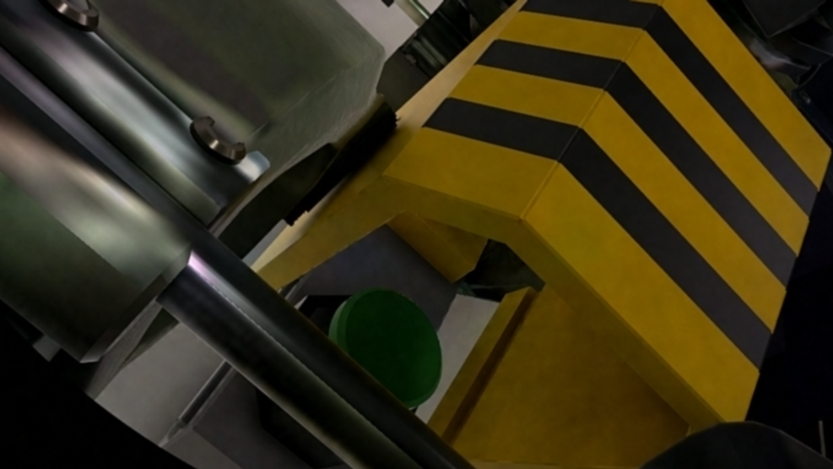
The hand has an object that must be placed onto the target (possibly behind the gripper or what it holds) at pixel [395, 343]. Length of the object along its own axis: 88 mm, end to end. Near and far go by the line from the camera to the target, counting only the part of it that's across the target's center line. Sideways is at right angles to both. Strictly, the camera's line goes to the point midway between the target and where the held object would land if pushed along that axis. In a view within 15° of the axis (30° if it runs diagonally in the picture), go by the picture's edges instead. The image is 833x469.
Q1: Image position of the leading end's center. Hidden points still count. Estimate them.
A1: (387, 302)
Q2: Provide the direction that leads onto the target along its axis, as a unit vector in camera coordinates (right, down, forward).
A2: [-0.57, 0.45, 0.69]
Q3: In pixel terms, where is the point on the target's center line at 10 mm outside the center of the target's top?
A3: (419, 329)
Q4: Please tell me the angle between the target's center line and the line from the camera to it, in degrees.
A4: 41°
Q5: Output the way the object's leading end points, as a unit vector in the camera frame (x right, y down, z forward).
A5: [-0.46, 0.25, 0.85]
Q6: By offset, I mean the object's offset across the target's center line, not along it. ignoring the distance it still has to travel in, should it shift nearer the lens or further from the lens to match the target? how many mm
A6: further from the lens, 4 mm
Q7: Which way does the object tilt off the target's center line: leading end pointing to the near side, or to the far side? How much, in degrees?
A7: Far side, 15°
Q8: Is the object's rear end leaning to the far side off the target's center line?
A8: No
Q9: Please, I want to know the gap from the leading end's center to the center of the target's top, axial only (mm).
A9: 10 mm
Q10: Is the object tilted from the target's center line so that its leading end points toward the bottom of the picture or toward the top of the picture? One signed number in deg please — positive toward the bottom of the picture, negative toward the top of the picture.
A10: -7
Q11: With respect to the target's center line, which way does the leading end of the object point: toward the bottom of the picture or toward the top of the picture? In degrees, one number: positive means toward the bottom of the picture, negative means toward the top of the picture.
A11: -7
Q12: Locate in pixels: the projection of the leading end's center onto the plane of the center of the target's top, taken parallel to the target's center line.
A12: (364, 318)
